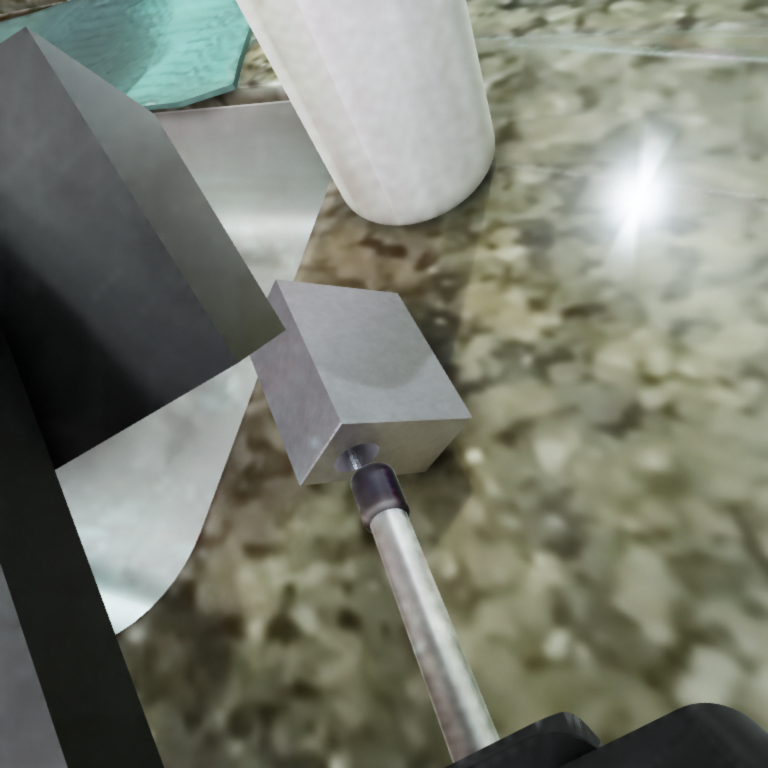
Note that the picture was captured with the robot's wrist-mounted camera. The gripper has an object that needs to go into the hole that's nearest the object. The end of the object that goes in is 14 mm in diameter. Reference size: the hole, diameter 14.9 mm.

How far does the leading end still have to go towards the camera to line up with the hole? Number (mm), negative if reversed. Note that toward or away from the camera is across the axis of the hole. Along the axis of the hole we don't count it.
3.9
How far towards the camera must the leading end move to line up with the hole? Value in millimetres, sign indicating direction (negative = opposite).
3.9
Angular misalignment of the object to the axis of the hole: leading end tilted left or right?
Right
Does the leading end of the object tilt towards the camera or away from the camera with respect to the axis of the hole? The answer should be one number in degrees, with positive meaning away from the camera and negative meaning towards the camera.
14
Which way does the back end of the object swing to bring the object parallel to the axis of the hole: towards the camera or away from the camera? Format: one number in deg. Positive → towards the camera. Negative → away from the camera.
-14
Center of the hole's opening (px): [356, 457]
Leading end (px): [371, 476]
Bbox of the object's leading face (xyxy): [349, 460, 393, 491]
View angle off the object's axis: 51°
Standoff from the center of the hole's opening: 5.9 mm
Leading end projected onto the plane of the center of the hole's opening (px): [364, 460]
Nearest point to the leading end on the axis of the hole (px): [364, 473]
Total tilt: 14°
